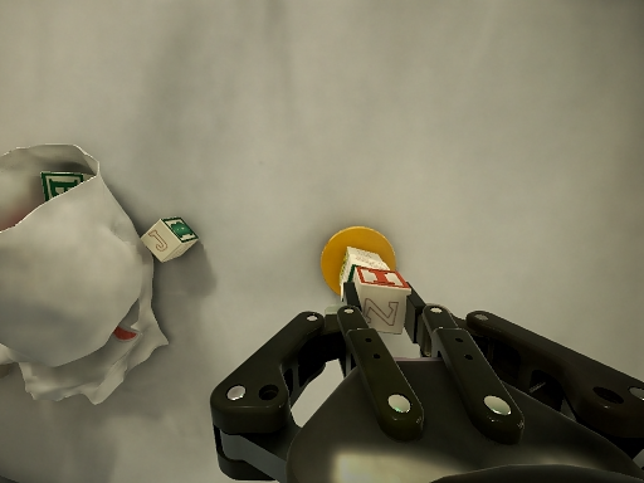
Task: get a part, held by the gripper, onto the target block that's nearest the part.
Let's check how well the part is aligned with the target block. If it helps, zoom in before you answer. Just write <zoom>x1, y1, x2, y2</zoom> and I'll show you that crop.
<zoom>310, 210, 440, 340</zoom>
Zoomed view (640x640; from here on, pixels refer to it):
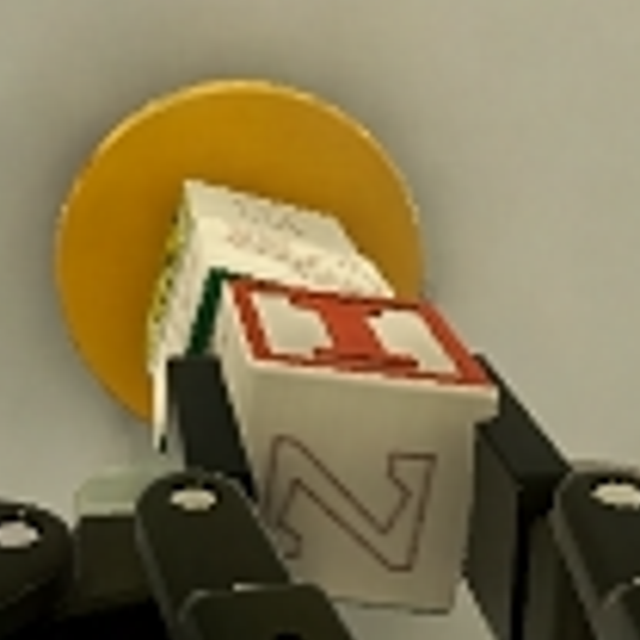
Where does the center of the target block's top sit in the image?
x=280, y=385
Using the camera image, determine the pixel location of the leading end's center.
x=311, y=389
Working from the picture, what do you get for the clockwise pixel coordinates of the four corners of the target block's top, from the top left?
x=207, y=260, x=413, y=315, x=351, y=507, x=152, y=454
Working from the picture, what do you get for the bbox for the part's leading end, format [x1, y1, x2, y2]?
[192, 275, 434, 497]
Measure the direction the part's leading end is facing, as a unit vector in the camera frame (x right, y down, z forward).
[0.03, -0.23, 0.97]
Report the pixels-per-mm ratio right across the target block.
6.9
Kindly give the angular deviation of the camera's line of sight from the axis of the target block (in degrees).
22 deg
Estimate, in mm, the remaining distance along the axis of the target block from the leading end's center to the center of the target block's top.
1.3 mm
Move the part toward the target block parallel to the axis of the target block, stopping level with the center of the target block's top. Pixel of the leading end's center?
x=309, y=385
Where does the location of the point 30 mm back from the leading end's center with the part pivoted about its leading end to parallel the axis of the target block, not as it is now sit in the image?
x=345, y=481
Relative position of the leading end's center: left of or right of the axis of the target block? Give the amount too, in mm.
right, 4.0 mm
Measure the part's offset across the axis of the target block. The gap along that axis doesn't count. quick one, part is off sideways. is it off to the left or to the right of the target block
to the right
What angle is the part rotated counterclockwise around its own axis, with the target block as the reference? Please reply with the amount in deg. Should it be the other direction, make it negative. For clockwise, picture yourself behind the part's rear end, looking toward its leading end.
7
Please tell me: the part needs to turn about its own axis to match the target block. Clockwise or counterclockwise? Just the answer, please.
clockwise
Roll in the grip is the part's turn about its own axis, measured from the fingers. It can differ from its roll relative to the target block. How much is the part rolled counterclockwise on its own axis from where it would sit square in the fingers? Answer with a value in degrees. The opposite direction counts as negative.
-8
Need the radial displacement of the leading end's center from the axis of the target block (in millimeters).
4.2 mm
